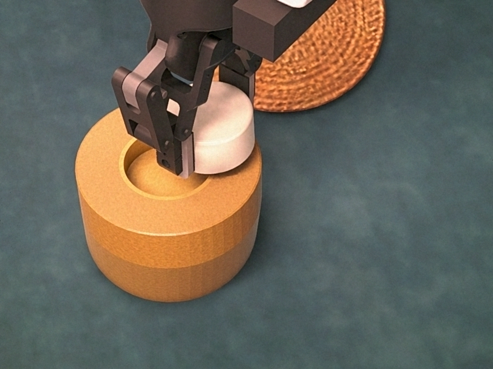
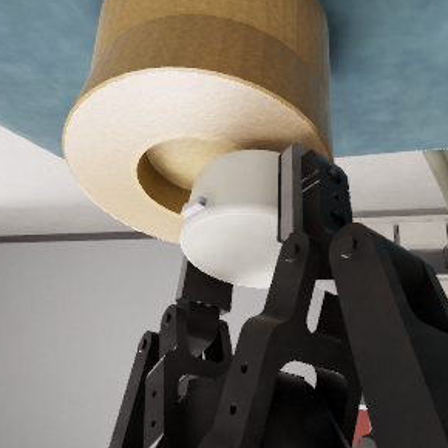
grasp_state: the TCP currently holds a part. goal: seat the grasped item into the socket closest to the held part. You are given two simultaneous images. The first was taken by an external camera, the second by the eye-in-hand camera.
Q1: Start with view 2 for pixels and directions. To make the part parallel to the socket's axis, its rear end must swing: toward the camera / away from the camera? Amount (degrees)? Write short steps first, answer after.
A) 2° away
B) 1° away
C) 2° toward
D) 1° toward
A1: If it were straight, the part would be seen about 53° from end-on
It's seen about 51° from end-on
Its rear end leans 53 - 51 = 2° toward the camera, so its leading end points away from the camera
Answer: A
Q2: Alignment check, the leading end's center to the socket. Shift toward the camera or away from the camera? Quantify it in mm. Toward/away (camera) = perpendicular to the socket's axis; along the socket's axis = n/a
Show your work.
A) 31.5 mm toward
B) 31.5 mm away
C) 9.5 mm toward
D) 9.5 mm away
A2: View 2: leading end at (260, 198), socket at (201, 184)
View 1: leading end at (210, 141), socket at (168, 161)
Let g be the gap along the axis, d the offset away from view 2's camera, and s the offset to the right in view 2
s ≈ 25.3 mm
In view 2 it looks 1.0 mm out along the axis: 0.79 g + 0.61 d - 0.06 s = 1.0
In view 1 it looks 10.4 mm out along the axis: 0.66 g - 0.74 d - 0.14 s = 10.4
Solving: g = 10.5 mm, d = -9.5 mm
Answer: D
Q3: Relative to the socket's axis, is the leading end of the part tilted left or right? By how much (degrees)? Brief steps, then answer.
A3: Leading end at (260, 198)
20 mm back along its center line: (255, 239)
If it were straight, that would be at (256, 241)
The difference has a component of 1.9 px left
At about 2.66 px/mm, that's 1.9 / 2.66 = 0.7 mm
Its rear end leans asin(0.7 / 20) = 2° that way, so its leading end points right
Answer: right, 2°
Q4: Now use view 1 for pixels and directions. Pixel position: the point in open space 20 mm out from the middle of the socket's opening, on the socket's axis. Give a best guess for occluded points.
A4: (166, 140)
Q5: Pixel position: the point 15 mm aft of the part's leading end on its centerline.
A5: (209, 124)
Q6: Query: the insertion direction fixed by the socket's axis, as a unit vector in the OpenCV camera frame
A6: [0.01, 0.64, 0.77]
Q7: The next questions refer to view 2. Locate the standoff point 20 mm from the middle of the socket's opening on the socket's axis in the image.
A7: (193, 222)
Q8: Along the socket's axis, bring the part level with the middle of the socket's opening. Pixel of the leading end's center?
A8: (261, 178)
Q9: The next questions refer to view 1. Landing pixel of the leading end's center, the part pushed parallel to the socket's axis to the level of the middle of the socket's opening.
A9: (211, 153)
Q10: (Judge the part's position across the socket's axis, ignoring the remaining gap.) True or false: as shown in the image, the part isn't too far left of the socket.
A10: True
